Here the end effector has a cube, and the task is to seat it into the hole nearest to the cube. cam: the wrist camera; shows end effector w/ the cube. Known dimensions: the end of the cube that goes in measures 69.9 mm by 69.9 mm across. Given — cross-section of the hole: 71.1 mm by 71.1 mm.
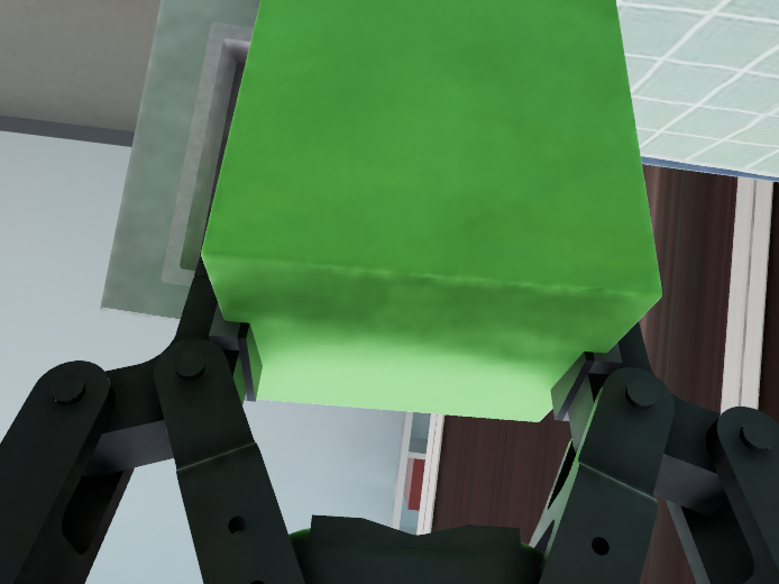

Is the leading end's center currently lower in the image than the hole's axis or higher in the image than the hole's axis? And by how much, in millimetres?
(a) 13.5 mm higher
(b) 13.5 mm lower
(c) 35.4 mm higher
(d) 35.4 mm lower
d
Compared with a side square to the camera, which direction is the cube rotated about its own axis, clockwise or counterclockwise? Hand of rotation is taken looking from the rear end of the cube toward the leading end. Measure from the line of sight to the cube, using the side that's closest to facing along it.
counterclockwise
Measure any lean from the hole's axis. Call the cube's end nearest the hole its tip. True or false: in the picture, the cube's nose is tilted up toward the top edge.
False
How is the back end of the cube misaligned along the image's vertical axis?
Tilted up
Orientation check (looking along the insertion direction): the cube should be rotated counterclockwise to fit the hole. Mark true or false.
False
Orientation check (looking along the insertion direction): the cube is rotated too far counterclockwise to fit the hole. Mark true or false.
True
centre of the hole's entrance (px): (318,168)
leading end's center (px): (404,283)
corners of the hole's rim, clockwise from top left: (222,37), (454,70), (420,305), (179,268)
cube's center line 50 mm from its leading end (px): (426,173)
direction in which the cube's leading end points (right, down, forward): [-0.06, 0.47, 0.88]
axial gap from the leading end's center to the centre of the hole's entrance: 17.2 mm
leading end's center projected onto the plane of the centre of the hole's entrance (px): (403,287)
